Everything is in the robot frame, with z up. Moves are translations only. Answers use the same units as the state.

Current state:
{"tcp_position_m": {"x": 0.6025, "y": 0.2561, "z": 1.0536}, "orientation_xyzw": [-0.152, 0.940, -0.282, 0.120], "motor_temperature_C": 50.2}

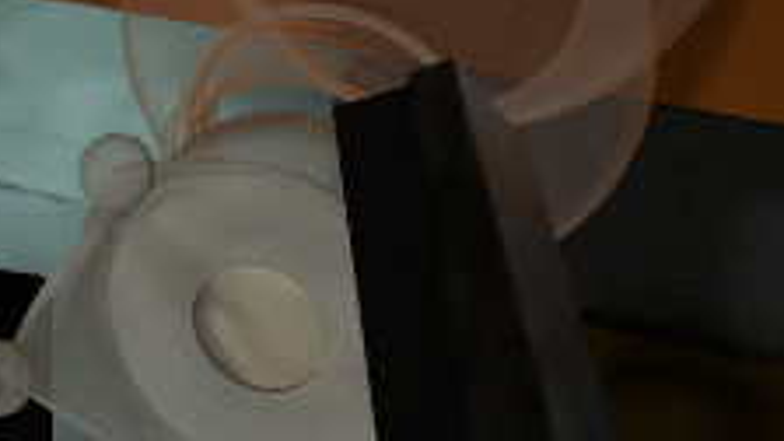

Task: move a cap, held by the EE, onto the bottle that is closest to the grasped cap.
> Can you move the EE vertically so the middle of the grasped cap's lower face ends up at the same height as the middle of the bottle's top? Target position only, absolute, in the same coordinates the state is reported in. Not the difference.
{"x": 0.6025, "y": 0.2561, "z": 1.0455}
